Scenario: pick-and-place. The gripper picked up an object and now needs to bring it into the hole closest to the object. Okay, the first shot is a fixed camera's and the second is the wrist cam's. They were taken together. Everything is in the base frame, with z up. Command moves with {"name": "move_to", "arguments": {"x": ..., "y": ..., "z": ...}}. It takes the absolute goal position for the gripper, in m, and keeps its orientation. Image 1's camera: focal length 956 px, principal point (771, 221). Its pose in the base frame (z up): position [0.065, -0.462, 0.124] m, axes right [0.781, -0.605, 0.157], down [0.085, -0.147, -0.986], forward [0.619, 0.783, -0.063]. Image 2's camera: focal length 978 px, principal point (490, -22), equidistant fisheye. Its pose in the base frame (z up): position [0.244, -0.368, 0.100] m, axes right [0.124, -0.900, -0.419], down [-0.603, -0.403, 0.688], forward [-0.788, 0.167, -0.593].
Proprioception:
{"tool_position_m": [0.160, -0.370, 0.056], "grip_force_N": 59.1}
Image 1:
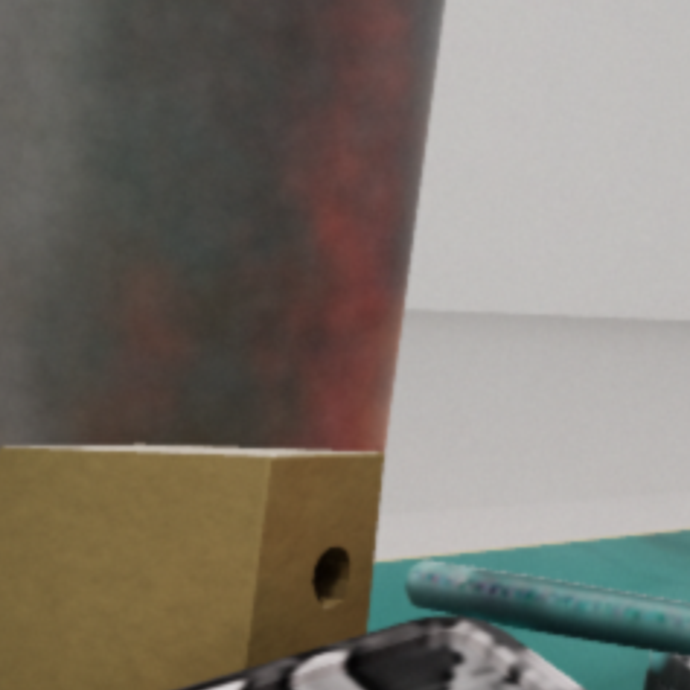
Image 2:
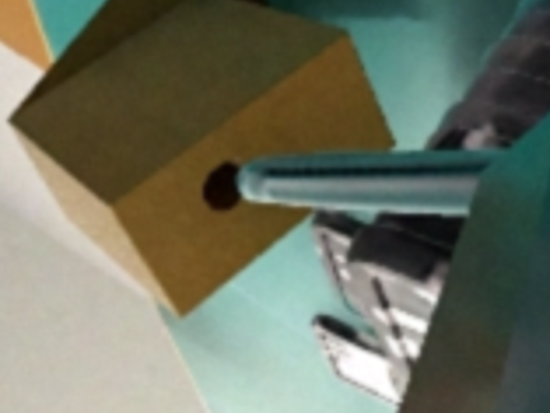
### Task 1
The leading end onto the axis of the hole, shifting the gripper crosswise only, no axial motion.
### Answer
{"name": "move_to", "arguments": {"x": 0.156, "y": -0.372, "z": 0.058}}
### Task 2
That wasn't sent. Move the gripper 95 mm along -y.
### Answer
{"name": "move_to", "arguments": {"x": 0.160, "y": -0.465, "z": 0.056}}
